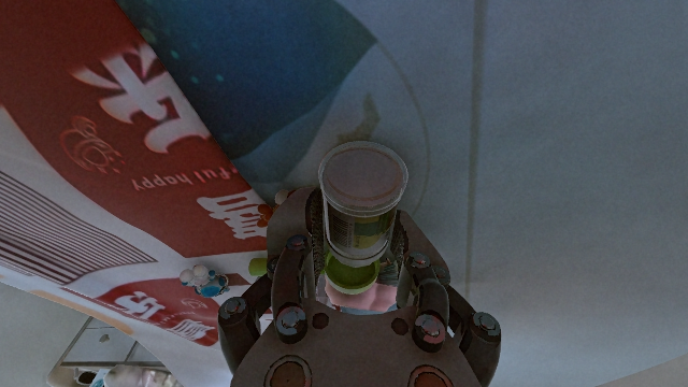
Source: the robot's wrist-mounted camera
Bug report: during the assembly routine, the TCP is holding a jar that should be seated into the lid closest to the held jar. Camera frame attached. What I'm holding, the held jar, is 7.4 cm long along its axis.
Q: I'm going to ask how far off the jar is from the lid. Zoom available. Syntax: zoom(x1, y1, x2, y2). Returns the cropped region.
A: zoom(260, 90, 510, 340)
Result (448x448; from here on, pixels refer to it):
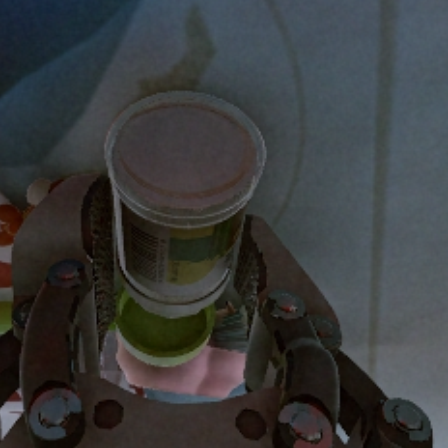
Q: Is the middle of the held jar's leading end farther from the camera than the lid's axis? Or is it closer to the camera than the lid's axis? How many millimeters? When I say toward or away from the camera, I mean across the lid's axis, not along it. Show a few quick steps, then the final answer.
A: Leading end at (172, 272), lid at (164, 308)
Gap along the axis ≈ 23.9 mm
Pushed straight in, it lands at (169, 303)
Its miss has a component of 4.9 px farther from the camera
Scale that way ≈ 2.11 px/mm
Offset = 4.9 / 2.11 = 2.3 mm
Answer: Farther, 2.3 mm
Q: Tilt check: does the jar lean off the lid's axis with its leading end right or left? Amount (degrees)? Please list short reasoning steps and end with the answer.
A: Leading end at (172, 272)
50 mm back along its center line: (179, 196)
If it were straight, that would be at (180, 184)
The difference has a component of 0.0 px right
At about 3.24 px/mm, that's 0.0 / 3.24 = 0.0 mm
Its back end leans asin(0.0 / 50) = 0° that way
Answer: 0 deg
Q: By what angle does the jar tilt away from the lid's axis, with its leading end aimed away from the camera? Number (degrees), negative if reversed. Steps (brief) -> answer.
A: If it were straight, the jar would be seen about 33° from end-on
It's seen about 27° from end-on
Its back end leans 33 - 27 = 6° closer to the camera, so its leading end points farther from the camera
Answer: 6
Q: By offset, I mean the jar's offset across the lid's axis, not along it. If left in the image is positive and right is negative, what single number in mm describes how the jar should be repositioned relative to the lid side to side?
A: +1.8 mm
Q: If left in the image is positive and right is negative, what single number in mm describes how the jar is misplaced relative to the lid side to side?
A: -1.8 mm
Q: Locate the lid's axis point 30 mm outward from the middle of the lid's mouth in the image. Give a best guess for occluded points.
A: (167, 268)
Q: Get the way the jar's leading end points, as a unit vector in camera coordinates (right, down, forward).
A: [-0.01, 0.61, 0.79]
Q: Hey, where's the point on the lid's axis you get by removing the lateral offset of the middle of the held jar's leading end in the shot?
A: (167, 277)
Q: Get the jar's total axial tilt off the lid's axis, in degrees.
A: 6 deg
